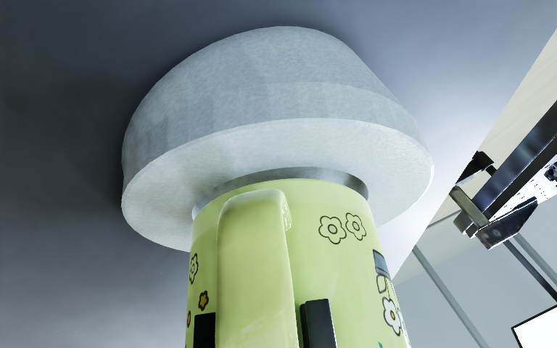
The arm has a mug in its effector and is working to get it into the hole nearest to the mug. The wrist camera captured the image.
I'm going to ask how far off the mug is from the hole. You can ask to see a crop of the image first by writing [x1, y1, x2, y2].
[120, 28, 440, 348]
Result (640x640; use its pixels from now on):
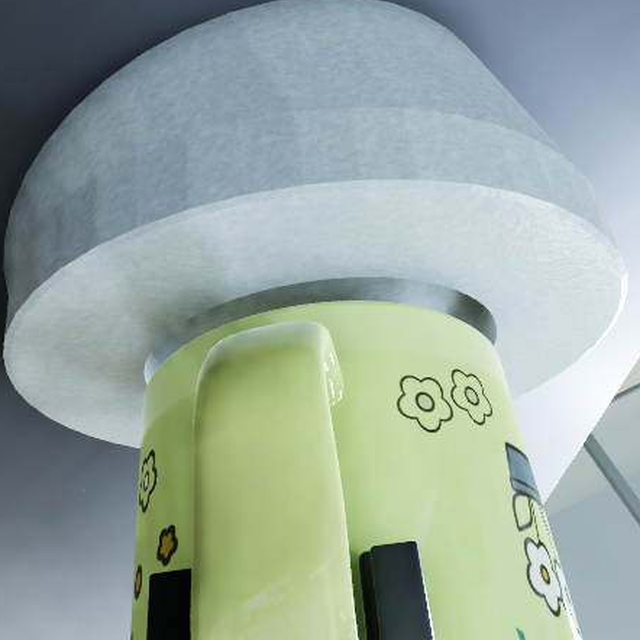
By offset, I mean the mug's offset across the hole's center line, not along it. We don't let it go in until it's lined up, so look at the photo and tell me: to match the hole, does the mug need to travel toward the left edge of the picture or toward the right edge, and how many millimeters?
Toward the right edge, 0.8 mm
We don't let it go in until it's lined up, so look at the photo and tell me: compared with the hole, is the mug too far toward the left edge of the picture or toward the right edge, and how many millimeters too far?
Toward the left edge, 0.8 mm
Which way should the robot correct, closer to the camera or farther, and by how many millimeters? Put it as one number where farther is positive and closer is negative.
+5.9 mm
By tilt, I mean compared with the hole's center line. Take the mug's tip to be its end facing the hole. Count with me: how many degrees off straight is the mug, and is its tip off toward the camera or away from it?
5 degrees, away from the camera.
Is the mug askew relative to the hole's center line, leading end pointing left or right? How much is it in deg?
1 degree right
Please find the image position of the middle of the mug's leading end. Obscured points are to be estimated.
(323, 396)
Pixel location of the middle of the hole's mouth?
(323, 367)
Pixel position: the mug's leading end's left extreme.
(149, 417)
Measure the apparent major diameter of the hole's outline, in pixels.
354
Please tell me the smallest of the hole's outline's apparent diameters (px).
142
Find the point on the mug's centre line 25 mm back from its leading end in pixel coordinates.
(335, 500)
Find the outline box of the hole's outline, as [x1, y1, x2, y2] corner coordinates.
[145, 277, 496, 426]
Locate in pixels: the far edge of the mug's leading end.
(332, 460)
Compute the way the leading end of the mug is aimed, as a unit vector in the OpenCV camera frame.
[-0.10, -0.82, 0.56]
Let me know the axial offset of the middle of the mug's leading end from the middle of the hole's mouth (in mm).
9.9
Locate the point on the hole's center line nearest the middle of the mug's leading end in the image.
(328, 404)
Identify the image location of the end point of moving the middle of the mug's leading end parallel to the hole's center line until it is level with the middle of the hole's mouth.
(318, 358)
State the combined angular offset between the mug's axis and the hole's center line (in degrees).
5
